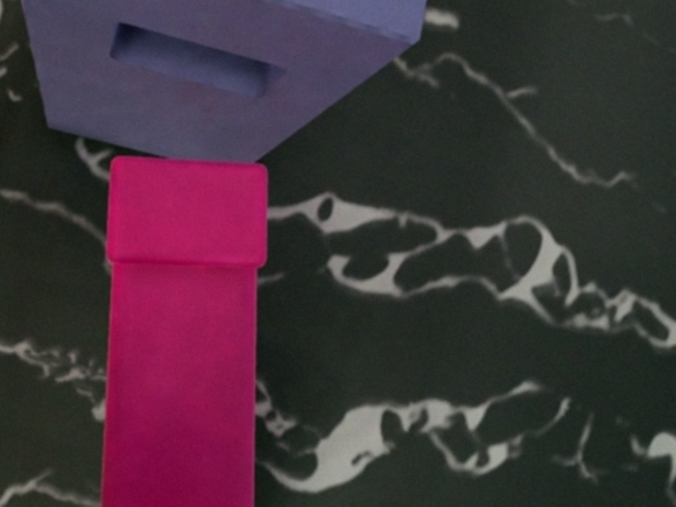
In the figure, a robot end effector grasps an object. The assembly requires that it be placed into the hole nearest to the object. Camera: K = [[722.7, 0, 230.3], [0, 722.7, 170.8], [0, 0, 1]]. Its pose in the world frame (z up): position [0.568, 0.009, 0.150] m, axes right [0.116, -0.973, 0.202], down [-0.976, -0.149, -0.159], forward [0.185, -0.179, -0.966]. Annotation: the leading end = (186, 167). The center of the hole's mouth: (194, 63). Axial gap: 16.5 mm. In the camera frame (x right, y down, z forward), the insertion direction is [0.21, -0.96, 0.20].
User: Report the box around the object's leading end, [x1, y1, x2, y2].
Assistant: [111, 153, 269, 178]
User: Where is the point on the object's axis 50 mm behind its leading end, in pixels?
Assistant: (174, 497)
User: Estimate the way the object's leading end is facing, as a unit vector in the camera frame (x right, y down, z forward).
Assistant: [0.02, -0.98, 0.18]
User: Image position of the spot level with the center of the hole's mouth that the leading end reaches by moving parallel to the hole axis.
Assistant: (208, 71)
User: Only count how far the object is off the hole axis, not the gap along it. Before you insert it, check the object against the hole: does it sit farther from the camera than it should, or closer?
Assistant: Farther
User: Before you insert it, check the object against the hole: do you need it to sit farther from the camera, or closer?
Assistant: Closer
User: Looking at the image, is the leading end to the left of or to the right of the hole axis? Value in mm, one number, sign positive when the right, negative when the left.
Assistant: +3
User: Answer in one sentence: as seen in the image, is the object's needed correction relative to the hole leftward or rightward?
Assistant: Its needed correction is leftward.
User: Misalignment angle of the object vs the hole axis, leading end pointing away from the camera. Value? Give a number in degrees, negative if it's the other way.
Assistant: 0
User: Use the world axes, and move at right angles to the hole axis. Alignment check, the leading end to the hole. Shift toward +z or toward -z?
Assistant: +z
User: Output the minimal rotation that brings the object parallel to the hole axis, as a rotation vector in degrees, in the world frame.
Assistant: [0, -1, -11]
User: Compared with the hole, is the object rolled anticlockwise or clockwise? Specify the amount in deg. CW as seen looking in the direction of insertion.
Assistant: Anticlockwise, 2°
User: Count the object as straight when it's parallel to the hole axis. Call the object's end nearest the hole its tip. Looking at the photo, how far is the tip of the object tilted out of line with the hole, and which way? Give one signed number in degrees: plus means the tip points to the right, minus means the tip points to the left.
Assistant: -11°
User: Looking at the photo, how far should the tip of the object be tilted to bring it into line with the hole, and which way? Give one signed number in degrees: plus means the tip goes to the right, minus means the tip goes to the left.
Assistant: 11°
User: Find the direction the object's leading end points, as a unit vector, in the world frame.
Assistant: [1.00, 0.09, -0.01]
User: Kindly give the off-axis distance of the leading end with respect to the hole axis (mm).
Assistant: 4 mm
